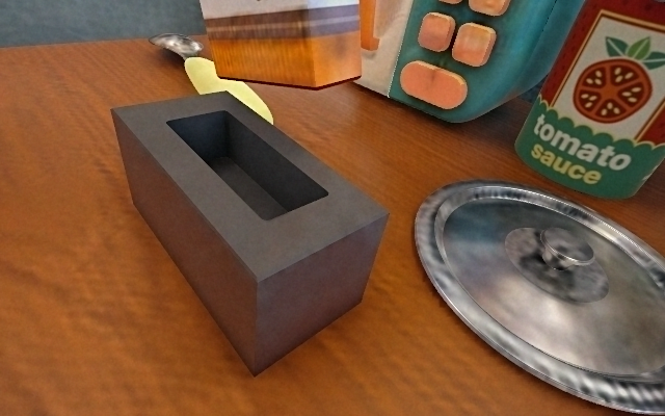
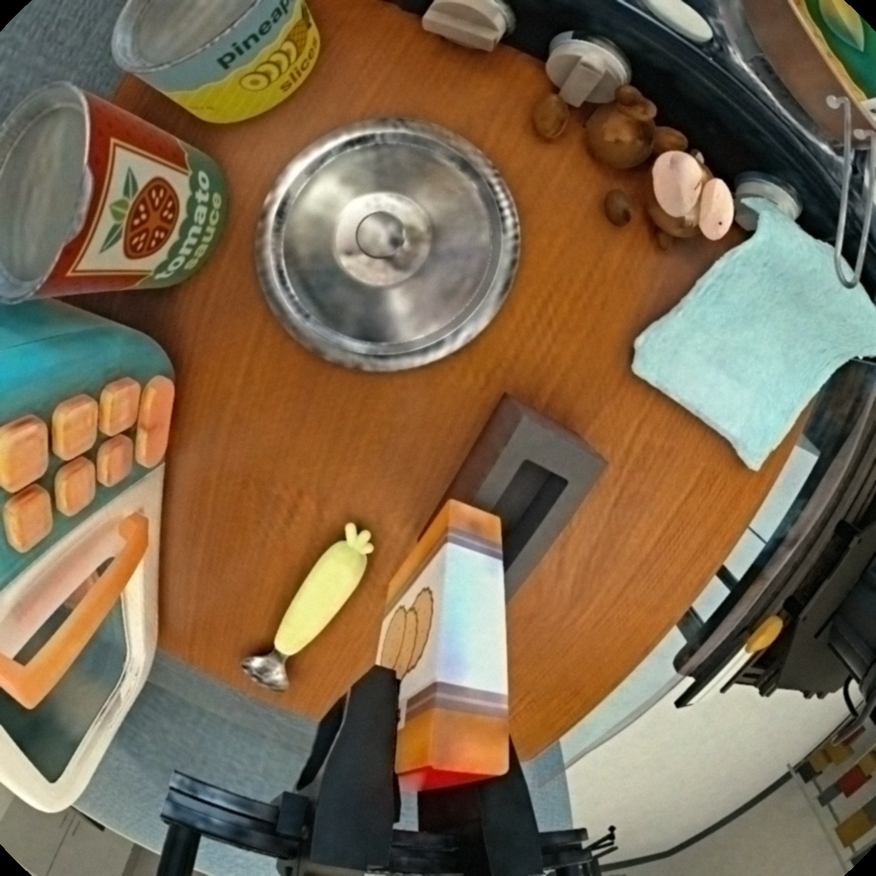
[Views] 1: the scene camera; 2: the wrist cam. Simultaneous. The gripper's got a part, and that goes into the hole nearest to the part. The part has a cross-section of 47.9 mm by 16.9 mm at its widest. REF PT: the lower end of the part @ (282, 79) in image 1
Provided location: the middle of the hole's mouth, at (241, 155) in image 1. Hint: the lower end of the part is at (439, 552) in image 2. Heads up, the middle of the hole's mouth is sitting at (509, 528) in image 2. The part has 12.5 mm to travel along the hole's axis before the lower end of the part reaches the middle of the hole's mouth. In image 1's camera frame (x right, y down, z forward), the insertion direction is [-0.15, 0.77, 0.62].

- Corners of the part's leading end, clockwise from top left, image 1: (216, 79), (260, 70), (364, 79), (316, 92)
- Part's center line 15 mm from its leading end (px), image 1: (274, 21)

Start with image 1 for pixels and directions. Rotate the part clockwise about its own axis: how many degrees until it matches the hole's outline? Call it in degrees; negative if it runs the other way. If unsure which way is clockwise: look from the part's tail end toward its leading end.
+2
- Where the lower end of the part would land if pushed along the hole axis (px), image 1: (280, 119)
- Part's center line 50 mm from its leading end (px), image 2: (426, 701)

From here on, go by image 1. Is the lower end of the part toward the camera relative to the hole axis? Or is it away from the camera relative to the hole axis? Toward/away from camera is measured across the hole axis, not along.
Away

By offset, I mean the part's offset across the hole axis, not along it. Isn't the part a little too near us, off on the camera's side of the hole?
No

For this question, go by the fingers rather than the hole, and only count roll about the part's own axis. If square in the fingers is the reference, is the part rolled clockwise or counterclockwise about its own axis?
Counterclockwise

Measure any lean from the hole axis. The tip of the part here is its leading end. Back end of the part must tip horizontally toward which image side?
Right

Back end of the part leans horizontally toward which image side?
Left

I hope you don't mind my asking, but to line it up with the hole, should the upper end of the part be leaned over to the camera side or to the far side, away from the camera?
Camera side

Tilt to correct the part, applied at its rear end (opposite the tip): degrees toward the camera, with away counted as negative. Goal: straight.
12°
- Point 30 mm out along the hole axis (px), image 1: (240, 30)
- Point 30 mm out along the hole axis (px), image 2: (526, 580)
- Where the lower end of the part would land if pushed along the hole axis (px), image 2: (439, 532)
